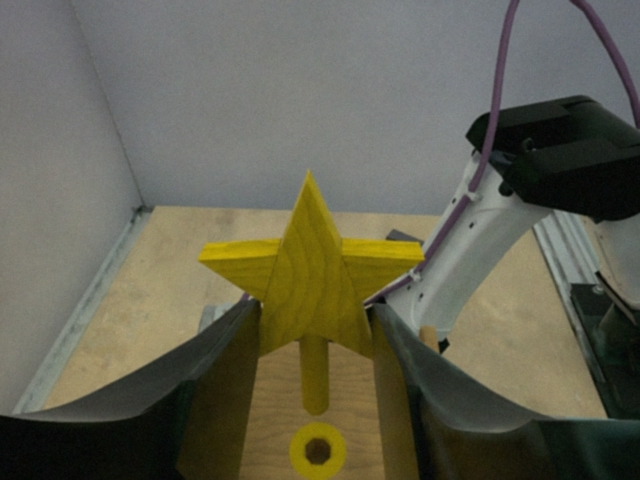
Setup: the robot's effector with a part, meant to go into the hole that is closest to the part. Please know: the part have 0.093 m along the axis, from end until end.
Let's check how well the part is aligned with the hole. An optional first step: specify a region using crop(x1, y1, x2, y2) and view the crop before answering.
crop(240, 310, 410, 480)
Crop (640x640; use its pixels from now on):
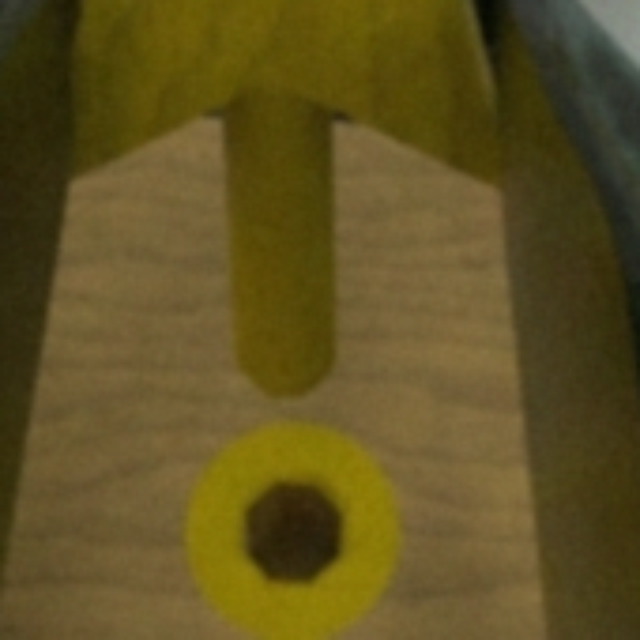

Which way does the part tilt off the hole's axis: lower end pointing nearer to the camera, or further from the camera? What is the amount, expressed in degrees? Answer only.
nearer, 15°

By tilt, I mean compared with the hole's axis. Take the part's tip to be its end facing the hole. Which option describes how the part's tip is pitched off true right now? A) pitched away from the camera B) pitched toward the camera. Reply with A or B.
B

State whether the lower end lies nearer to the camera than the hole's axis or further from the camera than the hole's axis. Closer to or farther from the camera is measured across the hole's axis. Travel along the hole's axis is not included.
further

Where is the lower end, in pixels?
[287, 368]

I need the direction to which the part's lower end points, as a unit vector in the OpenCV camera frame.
[0.02, 0.89, 0.47]

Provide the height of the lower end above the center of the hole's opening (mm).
31.9 mm

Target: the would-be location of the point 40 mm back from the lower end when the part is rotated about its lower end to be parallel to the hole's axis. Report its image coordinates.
[275, 141]

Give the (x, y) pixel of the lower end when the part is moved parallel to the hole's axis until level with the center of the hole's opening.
[293, 503]

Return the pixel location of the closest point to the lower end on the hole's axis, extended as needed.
[285, 394]
